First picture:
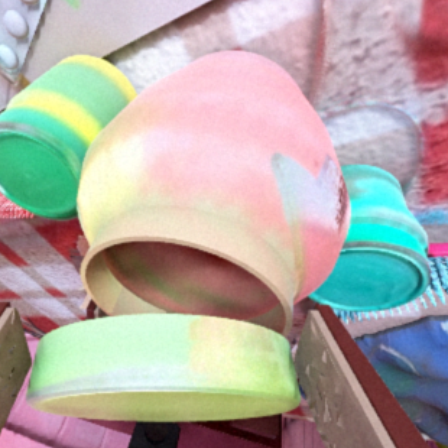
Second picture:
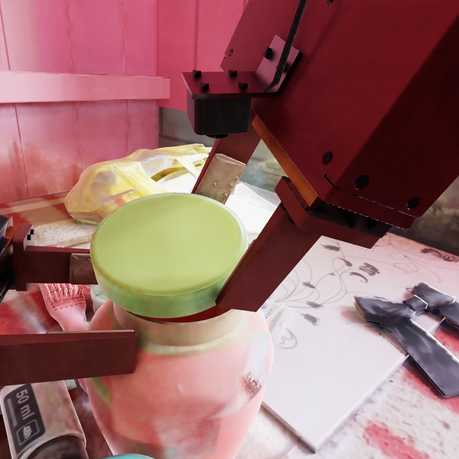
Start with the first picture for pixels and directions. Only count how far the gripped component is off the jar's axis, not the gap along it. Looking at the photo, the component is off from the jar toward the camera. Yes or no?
No
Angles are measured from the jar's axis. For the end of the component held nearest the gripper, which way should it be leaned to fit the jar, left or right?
left
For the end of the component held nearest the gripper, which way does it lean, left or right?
right
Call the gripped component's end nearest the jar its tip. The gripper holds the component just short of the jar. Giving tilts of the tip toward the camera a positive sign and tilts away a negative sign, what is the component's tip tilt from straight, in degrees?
+5°
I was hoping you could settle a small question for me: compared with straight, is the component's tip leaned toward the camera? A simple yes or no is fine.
Yes
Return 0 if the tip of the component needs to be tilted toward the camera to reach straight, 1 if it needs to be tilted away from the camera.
1
